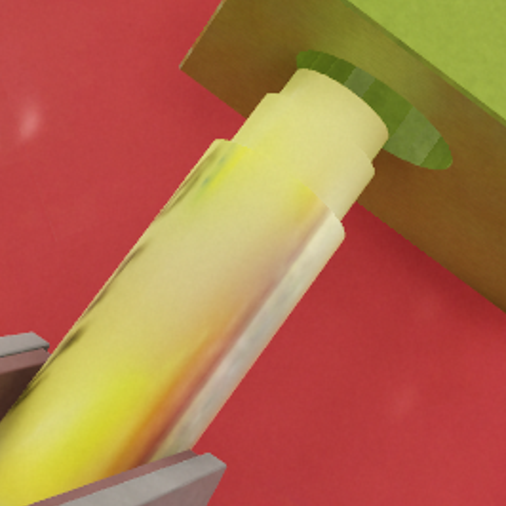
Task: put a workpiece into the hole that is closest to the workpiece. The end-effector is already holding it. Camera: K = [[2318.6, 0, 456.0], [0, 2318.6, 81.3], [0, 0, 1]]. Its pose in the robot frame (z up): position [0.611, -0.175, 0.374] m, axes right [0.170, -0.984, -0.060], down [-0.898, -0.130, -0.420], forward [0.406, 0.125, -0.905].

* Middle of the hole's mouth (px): (373, 110)
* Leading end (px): (341, 105)
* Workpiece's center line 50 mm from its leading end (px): (143, 372)
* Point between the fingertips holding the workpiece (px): (94, 458)
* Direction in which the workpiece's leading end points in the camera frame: [0.56, -0.77, 0.33]
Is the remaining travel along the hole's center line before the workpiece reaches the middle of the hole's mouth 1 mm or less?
Yes
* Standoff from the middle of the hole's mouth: 0.4 mm
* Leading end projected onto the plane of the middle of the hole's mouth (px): (343, 103)
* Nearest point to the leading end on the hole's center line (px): (371, 113)
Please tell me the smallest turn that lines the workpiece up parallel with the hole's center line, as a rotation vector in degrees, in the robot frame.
[0, 0, 0]
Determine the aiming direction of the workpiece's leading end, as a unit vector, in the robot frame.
[0.91, -0.41, -0.01]
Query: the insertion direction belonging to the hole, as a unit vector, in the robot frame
[0.92, -0.40, 0.00]
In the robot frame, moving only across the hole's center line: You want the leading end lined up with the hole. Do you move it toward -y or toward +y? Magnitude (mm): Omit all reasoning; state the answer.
-y, 5.5 mm
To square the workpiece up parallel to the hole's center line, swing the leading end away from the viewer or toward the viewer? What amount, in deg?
0 degrees
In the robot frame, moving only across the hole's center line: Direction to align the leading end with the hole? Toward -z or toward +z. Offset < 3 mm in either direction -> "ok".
+z
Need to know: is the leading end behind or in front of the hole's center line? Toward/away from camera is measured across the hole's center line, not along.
Behind
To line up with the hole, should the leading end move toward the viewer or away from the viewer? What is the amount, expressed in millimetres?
Toward, 5.9 mm
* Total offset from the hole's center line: 7.3 mm
